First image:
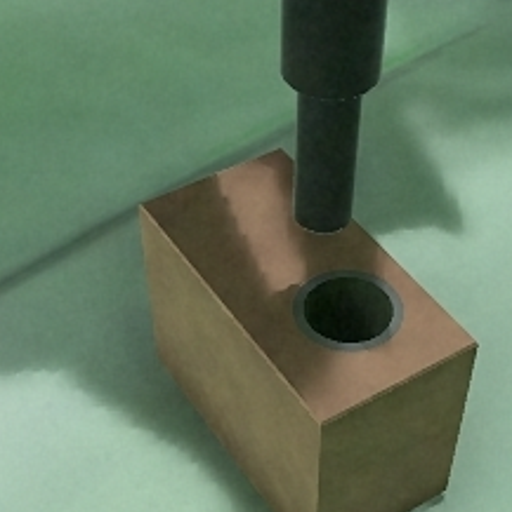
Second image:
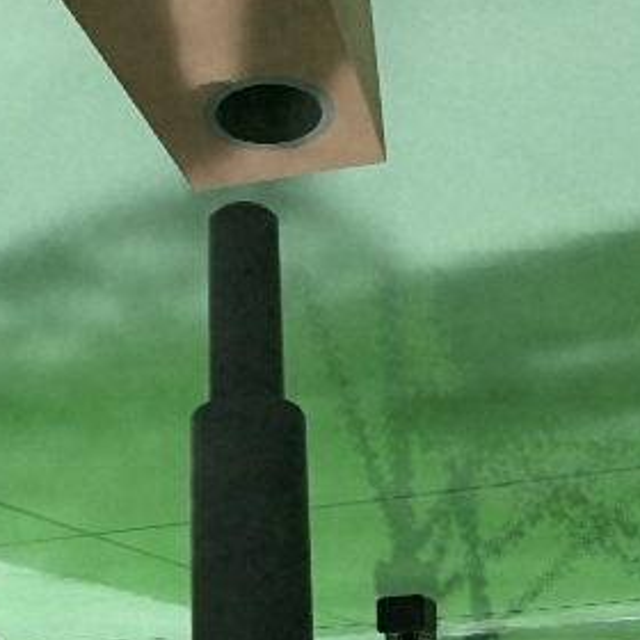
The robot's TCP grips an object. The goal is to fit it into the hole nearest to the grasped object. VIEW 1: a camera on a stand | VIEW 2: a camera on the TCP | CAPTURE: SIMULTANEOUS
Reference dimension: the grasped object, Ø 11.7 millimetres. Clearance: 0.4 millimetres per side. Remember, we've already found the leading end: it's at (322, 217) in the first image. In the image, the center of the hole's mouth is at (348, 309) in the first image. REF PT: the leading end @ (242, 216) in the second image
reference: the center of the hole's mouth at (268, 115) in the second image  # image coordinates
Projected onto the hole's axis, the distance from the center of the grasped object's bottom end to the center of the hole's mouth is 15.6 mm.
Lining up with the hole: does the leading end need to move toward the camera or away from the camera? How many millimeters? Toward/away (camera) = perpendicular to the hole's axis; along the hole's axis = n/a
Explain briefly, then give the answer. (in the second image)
The second image: leading end at (242, 216), hole at (268, 115)
The first image: leading end at (322, 217), hole at (348, 309)
Let g be the gap along the axis, d the offset away from the second image's camera, and s the offset to the right in the second image
s ≈ -3.2 mm
In the second image it looks 11.0 mm out along the axis: 0.82 g + 0.58 d + 0.01 s = 11.0
In the first image it looks 11.7 mm out along the axis: 0.68 g - 0.67 d + 0.28 s = 11.7
Solving: g = 15.6 mm, d = -3.0 mm
Answer: 3.0 mm away
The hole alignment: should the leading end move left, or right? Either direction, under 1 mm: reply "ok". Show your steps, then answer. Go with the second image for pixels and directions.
Leading end at (242, 216), hole at (268, 115)
Gap along the axis ≈ 15.6 mm
Pushed straight in, it lands at (240, 101)
Its miss has a component of 27.8 px left
Scale that way ≈ 8.59 px/mm
Offset = 27.8 / 8.59 = 3.2 mm
Answer: right
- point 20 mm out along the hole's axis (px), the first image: (355, 201)
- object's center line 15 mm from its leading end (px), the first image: (327, 125)
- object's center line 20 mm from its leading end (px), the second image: (246, 388)
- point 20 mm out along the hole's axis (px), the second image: (273, 263)
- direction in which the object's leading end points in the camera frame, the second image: [-0.02, -0.97, 0.23]
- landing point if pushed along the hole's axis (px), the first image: (319, 299)
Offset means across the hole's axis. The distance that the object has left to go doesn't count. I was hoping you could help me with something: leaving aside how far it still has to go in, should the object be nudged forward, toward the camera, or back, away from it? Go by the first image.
forward
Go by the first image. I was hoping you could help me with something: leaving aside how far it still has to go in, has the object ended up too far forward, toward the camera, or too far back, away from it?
back
